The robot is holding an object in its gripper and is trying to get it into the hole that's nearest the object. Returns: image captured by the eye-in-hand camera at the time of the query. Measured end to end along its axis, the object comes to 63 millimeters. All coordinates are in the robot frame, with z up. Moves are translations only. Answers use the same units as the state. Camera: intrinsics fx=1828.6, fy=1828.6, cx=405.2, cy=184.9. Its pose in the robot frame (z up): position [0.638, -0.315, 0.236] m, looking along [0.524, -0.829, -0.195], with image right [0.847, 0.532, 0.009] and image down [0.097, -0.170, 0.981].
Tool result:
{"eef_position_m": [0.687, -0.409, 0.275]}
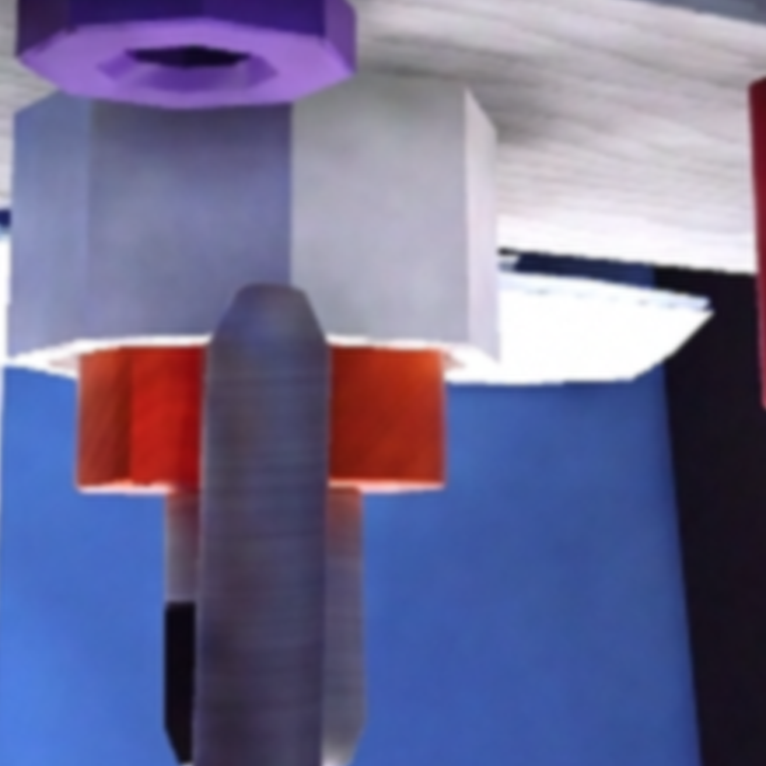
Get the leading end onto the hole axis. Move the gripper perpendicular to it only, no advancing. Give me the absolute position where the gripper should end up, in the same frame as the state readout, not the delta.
[0.683, -0.411, 0.275]

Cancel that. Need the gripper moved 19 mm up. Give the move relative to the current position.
[0.000, 0.000, 0.019]
